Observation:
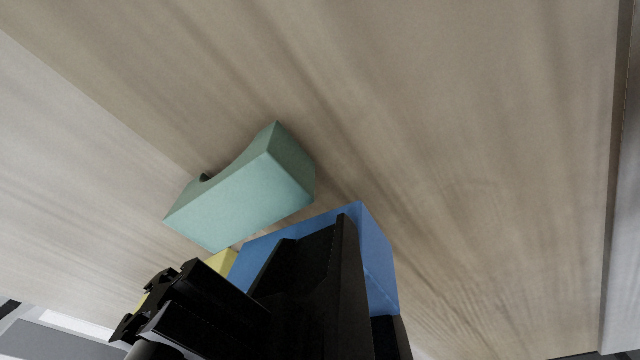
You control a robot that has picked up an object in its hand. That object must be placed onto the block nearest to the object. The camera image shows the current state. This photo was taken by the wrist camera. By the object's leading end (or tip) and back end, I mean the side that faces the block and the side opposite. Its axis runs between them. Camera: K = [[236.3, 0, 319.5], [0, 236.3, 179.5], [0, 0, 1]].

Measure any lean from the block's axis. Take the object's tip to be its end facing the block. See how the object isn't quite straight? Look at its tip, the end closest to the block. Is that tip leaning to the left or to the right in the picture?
Right
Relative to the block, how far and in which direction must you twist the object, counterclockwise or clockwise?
Twist it 2° counterclockwise.
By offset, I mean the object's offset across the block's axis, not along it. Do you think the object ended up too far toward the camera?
No
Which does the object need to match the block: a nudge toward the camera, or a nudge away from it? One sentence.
It needs a nudge toward the camera.
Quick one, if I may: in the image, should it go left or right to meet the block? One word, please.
left
